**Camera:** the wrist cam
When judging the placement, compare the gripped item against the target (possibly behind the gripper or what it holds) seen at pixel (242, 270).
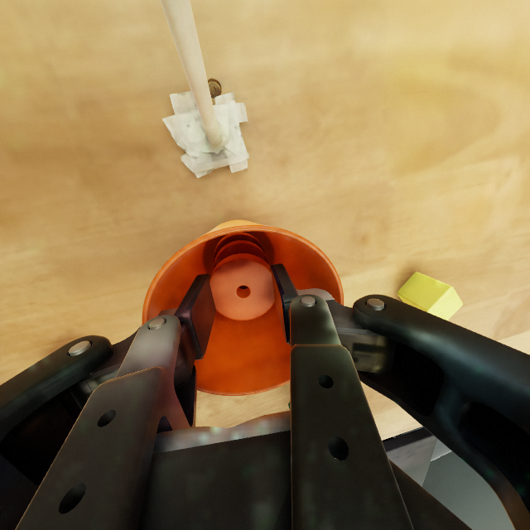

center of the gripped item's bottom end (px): [243, 283]
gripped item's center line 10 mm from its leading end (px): [243, 292]
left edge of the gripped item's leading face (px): [211, 288]
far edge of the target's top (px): [246, 294]
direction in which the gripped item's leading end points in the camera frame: [-0.09, -0.36, 0.93]
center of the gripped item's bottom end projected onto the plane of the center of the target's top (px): [241, 270]
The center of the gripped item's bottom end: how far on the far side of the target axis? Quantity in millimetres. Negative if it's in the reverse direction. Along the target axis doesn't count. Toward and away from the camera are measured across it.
0
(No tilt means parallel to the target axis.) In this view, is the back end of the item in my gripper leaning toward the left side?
Yes
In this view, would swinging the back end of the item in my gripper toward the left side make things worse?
Yes
